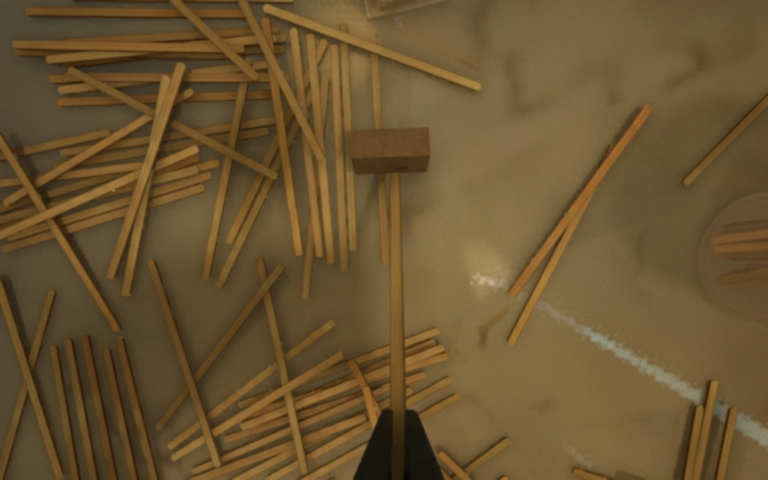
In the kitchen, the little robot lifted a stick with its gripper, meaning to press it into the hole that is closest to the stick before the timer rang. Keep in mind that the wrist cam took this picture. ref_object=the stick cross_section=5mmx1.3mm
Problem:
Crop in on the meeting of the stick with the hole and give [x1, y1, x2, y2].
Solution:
[350, 120, 450, 220]
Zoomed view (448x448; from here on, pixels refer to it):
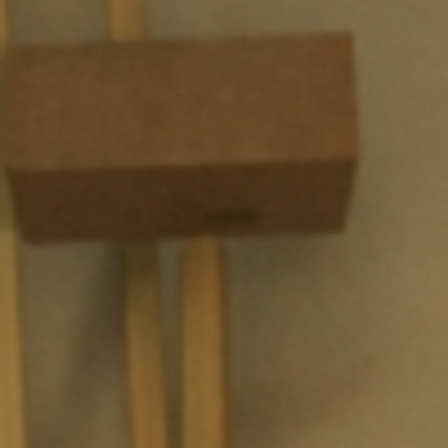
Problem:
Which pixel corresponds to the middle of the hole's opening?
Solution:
x=230, y=217
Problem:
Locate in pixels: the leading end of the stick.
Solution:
x=203, y=240
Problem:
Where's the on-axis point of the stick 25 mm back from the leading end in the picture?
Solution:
x=204, y=397
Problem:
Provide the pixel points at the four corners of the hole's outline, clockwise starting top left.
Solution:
x=203, y=213, x=257, y=211, x=257, y=220, x=203, y=222
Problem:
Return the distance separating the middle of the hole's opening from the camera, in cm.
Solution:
18.6 cm
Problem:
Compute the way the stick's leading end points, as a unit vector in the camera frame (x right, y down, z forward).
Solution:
[0.01, -0.78, 0.63]
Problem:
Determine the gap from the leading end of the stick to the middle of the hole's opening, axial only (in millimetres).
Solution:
3 mm
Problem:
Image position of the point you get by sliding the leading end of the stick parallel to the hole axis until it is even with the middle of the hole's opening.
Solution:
x=202, y=219
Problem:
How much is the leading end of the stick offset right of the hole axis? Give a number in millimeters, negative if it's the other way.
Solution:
-3
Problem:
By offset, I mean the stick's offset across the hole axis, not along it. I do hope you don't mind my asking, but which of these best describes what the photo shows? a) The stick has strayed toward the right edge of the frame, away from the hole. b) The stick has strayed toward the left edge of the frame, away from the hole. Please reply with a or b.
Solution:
b
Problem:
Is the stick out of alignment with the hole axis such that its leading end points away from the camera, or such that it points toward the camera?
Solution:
away
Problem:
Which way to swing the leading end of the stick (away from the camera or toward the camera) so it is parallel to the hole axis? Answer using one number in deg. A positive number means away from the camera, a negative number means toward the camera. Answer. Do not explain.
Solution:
-25
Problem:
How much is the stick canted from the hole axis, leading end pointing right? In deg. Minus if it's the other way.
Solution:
1
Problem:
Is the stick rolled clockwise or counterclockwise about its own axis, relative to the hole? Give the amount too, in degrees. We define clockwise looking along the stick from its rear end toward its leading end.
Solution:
Unclear from this view: somewhere between 1 deg clockwise and 47 deg counterclockwise. I'd look again from closer, or from another side.
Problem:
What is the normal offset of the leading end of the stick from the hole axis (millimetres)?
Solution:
3 mm
